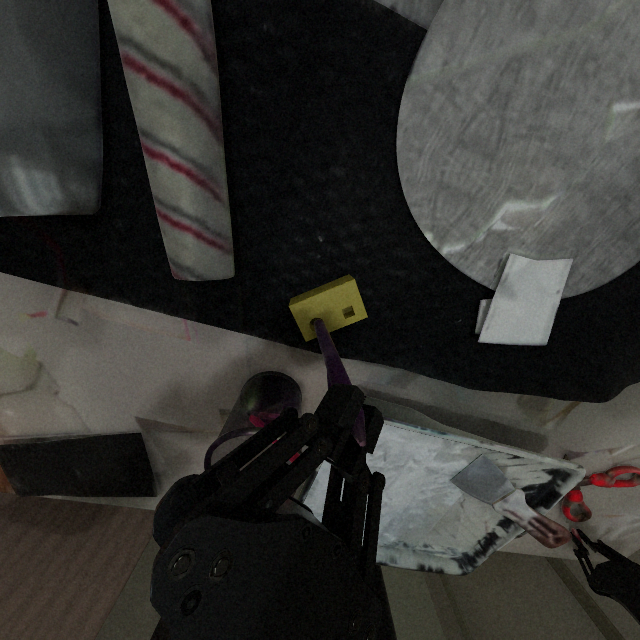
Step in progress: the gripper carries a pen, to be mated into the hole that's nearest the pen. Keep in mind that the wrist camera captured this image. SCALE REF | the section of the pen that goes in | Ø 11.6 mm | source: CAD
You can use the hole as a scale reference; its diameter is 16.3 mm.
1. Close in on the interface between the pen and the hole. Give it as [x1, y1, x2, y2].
[270, 260, 370, 360]
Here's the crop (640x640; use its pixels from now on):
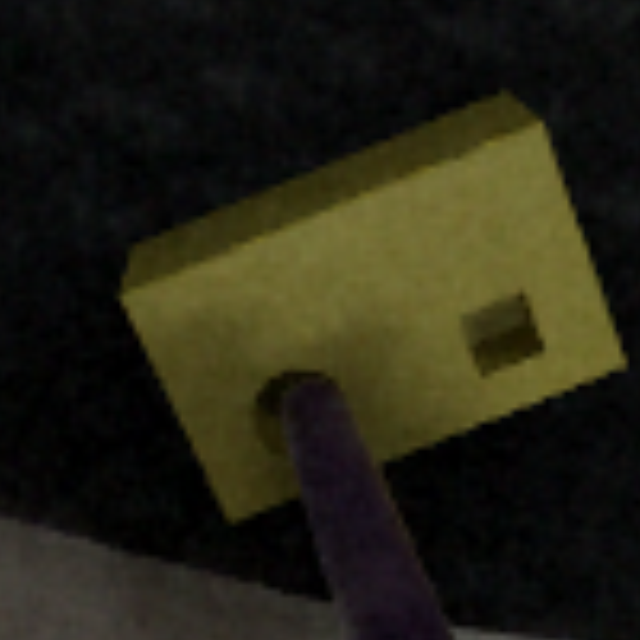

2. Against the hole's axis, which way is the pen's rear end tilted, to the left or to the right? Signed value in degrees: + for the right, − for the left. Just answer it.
4

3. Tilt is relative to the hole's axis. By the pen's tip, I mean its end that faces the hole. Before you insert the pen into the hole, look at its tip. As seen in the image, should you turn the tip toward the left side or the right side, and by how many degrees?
The right side, 4 degrees

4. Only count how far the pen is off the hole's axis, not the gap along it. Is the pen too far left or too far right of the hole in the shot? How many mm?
Right, 2.1 mm

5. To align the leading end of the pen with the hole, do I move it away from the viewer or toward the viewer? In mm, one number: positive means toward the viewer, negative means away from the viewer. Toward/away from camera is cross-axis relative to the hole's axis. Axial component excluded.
-2.1

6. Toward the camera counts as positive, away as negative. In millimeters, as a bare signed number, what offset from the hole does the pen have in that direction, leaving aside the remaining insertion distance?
2.1
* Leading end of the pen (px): [312, 406]
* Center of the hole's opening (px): [301, 415]
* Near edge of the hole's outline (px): [295, 368]
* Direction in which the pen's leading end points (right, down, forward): [-0.12, -0.34, 0.93]
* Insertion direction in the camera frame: [-0.05, -0.35, 0.94]
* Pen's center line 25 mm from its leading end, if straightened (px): [321, 468]
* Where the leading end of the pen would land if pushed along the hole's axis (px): [312, 402]
